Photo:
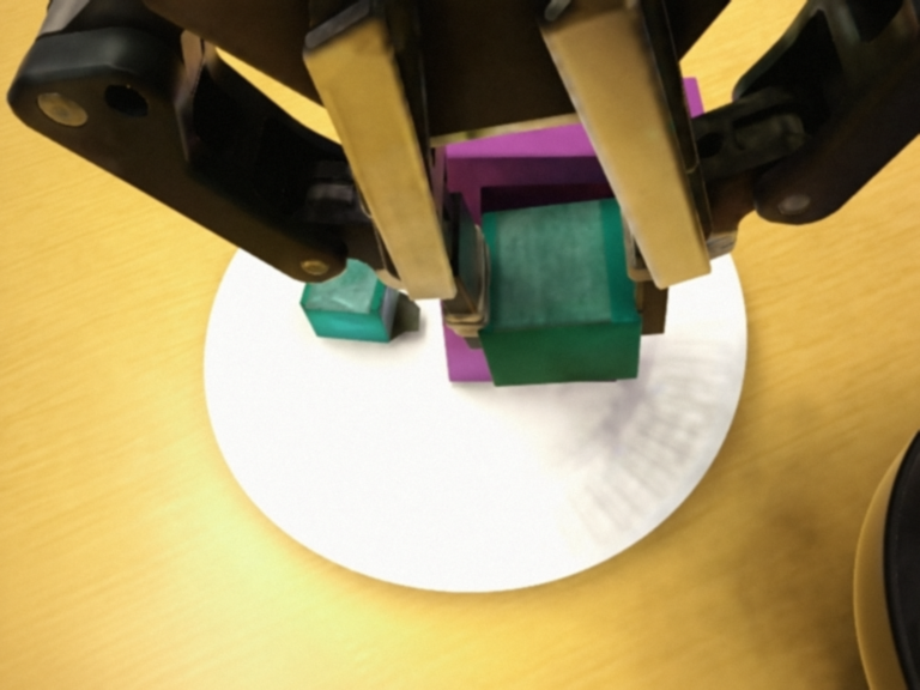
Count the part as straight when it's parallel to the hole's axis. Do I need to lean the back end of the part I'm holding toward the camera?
No.
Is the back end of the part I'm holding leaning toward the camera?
Yes.
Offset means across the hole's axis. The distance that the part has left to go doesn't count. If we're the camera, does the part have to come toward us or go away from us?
toward us
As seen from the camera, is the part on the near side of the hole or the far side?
far
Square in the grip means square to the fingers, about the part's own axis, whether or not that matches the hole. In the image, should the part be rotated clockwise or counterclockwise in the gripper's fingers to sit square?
counterclockwise
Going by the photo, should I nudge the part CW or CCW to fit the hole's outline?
Nudge it 10° CW.
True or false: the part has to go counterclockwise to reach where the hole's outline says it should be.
False.
